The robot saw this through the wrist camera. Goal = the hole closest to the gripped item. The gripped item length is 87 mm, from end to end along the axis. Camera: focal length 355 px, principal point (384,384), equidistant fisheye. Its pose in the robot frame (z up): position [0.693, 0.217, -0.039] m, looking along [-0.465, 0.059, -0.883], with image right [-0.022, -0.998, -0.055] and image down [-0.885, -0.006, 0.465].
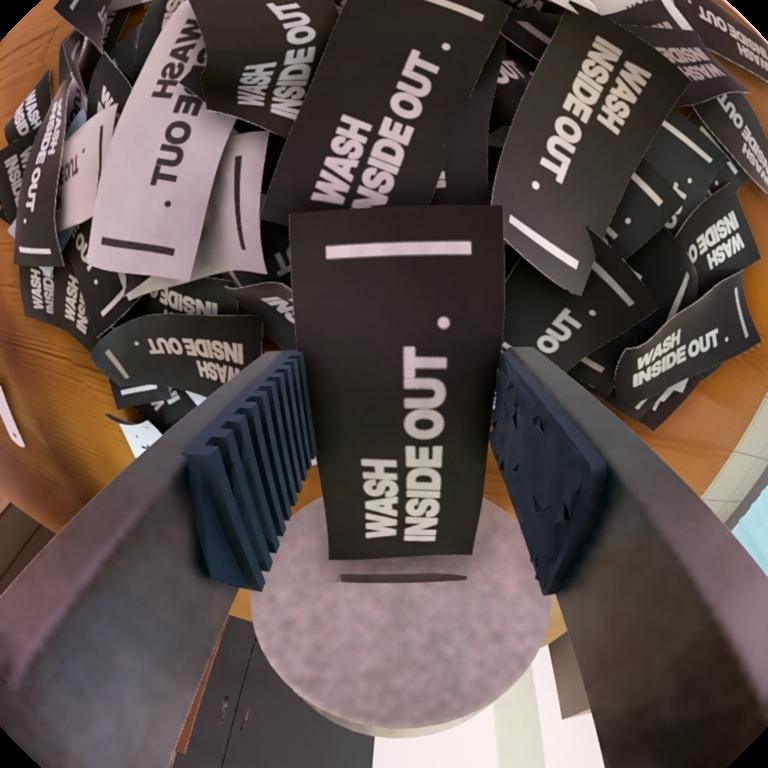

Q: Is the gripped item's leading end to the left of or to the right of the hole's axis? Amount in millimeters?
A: Left, 0.4 mm

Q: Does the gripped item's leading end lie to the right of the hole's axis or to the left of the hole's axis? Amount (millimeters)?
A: Left, 0.4 mm

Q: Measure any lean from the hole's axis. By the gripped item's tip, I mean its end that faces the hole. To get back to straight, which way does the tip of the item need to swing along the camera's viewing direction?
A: Away from the camera

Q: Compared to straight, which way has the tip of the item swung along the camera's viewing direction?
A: Toward the camera

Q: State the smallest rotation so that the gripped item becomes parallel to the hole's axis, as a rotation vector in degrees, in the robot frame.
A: [0, -7, -1]

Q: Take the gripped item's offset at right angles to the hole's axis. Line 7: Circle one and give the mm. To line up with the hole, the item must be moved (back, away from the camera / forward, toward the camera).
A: Back, away from the camera, 2.3 mm

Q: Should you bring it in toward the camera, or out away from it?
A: Out away from it

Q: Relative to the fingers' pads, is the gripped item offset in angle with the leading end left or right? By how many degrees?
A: 0°

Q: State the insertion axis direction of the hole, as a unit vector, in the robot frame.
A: [-1.00, 0.00, 0.00]

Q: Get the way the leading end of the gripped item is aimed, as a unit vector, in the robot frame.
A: [-0.99, -0.02, 0.11]

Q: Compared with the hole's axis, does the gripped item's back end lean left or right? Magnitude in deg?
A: Left, 1°

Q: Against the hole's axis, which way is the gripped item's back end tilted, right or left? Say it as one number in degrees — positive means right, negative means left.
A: -1
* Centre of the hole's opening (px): (401,578)
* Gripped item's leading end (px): (400,559)
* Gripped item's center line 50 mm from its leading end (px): (398,393)
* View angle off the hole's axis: 31°
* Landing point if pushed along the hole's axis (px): (400,584)
